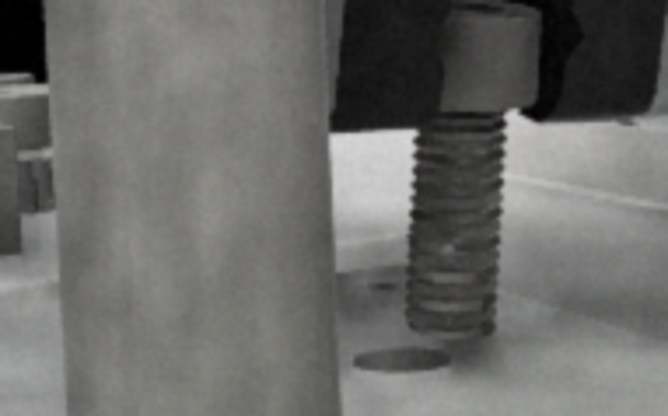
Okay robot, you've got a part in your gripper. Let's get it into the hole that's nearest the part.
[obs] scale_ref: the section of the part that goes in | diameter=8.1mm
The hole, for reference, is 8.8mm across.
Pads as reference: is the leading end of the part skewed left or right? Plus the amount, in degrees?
0°

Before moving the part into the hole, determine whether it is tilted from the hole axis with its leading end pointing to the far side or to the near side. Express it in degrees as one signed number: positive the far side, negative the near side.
5
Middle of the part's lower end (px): (449, 324)
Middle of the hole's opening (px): (402, 358)
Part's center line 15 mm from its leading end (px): (458, 158)
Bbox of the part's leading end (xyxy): [403, 310, 495, 340]
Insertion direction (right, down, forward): [0.04, 1.00, 0.06]
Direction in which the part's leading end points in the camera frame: [-0.04, 0.99, 0.15]
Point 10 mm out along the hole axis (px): (397, 246)
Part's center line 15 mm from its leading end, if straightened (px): (442, 156)
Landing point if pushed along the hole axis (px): (450, 357)
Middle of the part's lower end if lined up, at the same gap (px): (401, 326)
